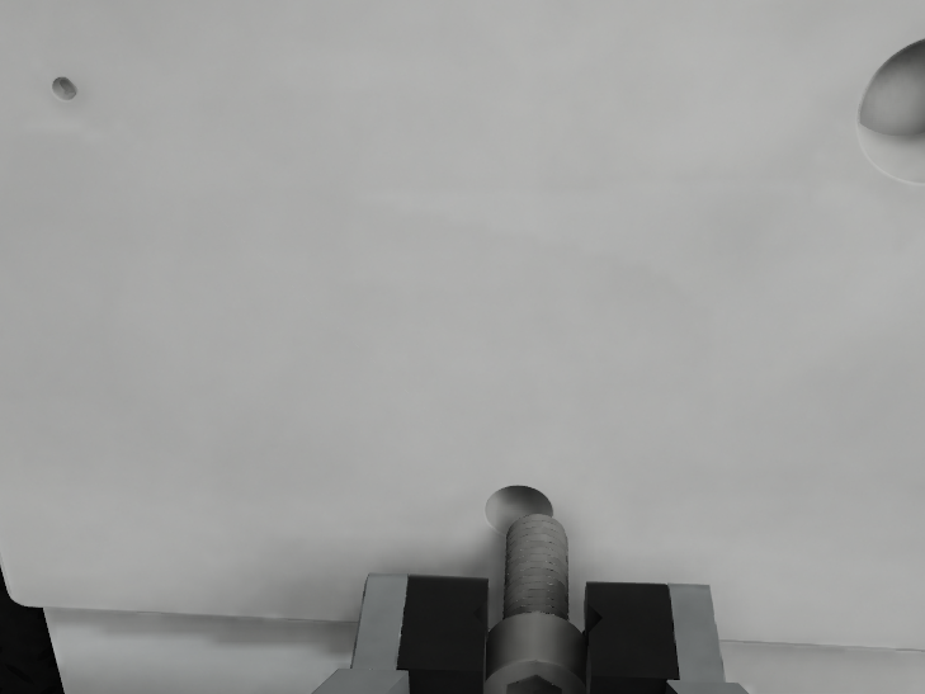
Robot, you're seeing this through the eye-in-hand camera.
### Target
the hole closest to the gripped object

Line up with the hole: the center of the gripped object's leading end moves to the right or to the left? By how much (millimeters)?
Left, 2.7 mm
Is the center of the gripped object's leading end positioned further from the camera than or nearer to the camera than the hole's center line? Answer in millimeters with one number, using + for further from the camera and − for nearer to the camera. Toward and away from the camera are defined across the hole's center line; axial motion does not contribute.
3.0
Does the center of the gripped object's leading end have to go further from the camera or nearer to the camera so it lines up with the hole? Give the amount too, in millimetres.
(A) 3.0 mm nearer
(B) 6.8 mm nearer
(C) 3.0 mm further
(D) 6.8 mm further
A
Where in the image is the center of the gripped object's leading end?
(537, 537)
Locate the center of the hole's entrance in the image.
(518, 512)
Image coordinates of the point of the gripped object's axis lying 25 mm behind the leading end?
(535, 678)
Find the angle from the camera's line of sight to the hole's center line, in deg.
40°
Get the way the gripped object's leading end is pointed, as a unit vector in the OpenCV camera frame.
[0.05, -0.57, 0.82]
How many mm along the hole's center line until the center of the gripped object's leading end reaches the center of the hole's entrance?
1.4 mm
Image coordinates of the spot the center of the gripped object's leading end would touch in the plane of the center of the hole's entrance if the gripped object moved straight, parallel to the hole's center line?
(537, 530)
